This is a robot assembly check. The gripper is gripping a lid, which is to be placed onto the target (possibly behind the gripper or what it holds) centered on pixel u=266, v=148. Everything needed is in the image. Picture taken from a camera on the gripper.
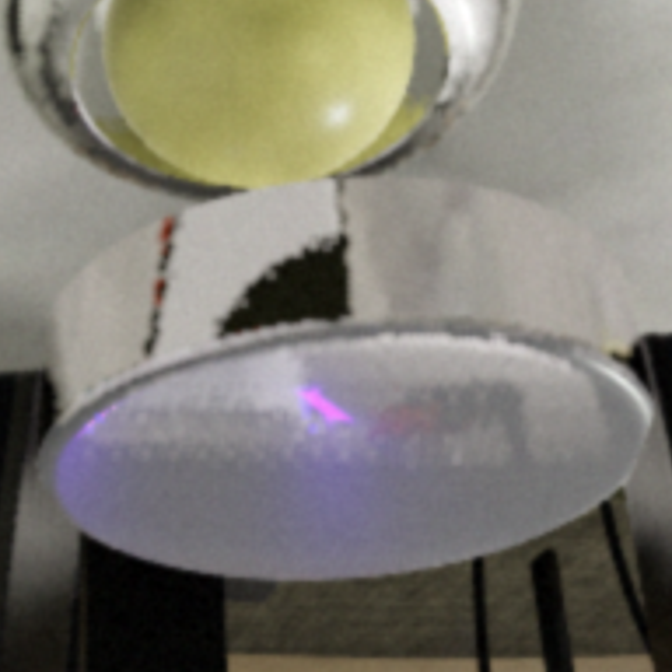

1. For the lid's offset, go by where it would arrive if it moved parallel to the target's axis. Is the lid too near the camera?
Yes
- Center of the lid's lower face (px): (339, 358)
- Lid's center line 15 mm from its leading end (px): (350, 487)
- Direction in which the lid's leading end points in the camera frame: [-0.03, -0.82, 0.57]

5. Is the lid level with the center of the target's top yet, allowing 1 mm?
No
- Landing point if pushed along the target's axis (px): (316, 130)
